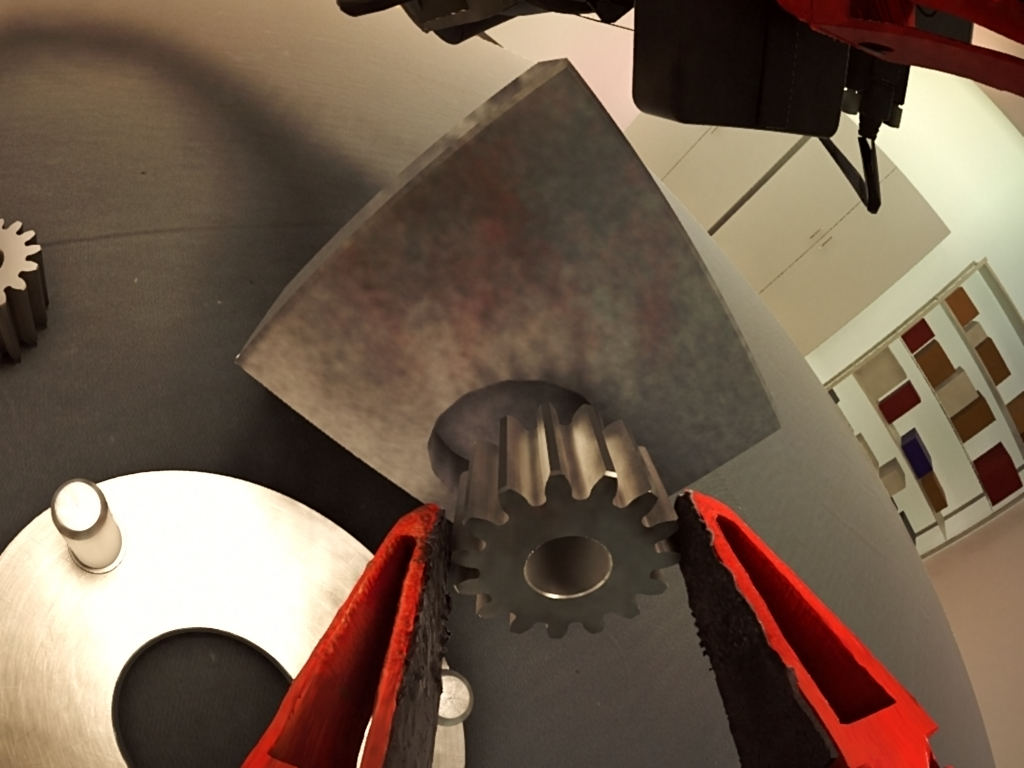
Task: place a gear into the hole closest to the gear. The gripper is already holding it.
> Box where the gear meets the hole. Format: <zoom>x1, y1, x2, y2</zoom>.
<zoom>330, 290, 700, 660</zoom>
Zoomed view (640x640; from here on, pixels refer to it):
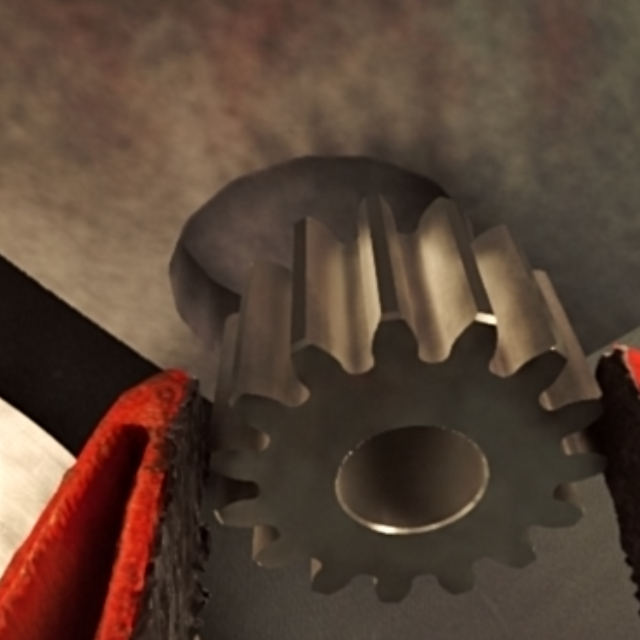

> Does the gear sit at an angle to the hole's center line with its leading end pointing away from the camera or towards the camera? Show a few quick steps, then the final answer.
If it were straight, the gear would be seen about 49° from end-on
It's seen about 36° from end-on
Its rear end leans 49 - 36 = 13° towards the camera, so its leading end points away from the camera
Answer: Away

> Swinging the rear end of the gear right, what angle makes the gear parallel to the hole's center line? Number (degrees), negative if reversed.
2

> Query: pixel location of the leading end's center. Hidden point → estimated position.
x=392, y=342

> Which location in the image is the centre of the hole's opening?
x=325, y=280

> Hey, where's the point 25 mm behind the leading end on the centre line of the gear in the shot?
x=412, y=479

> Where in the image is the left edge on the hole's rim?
x=173, y=302

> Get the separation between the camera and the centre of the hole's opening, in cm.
11.8 cm

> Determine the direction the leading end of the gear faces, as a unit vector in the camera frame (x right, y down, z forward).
[-0.01, -0.39, 0.92]

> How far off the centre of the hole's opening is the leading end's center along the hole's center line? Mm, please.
13.2 mm

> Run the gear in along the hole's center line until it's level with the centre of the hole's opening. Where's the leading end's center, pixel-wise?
x=379, y=271

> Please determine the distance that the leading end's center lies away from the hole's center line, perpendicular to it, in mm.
7.6 mm
